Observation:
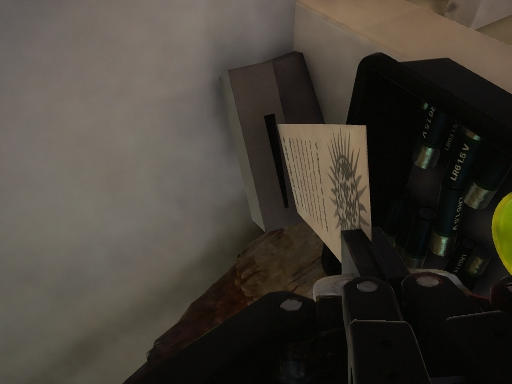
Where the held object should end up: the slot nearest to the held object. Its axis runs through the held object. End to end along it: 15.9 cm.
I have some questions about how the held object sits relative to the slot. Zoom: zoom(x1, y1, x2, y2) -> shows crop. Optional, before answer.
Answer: zoom(212, 30, 512, 330)
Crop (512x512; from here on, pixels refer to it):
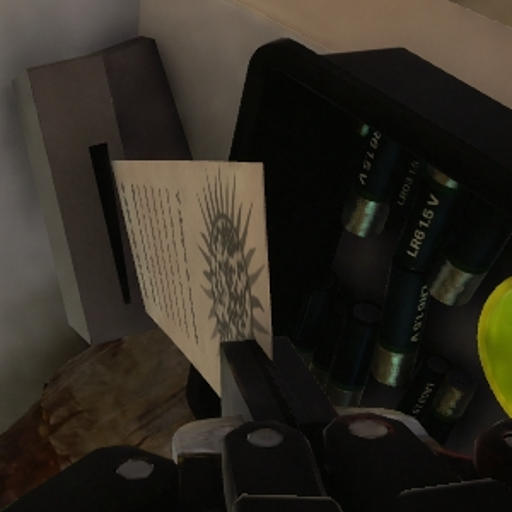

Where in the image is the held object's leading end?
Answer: (129, 237)

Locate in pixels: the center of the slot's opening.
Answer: (110, 225)

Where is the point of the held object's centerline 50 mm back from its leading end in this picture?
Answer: (155, 252)

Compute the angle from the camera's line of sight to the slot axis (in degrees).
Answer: 13 degrees

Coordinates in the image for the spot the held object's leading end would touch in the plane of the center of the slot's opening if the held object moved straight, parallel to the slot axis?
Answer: (119, 234)

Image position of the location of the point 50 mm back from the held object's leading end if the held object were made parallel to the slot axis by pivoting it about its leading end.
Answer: (170, 250)

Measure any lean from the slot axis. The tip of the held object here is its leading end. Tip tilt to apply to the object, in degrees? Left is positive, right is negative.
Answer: +5°

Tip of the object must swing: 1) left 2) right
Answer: 1

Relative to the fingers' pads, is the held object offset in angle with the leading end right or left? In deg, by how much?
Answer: Left, 5 degrees

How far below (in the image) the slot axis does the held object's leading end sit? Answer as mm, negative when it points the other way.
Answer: 2.9

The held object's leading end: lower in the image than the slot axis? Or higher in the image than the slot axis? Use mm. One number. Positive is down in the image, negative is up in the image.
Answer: 2.9

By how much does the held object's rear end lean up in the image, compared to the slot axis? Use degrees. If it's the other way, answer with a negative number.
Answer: -1

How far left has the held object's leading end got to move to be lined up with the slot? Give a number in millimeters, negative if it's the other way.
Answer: 3.3

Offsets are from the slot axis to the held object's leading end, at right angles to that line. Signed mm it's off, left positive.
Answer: -3.3 mm
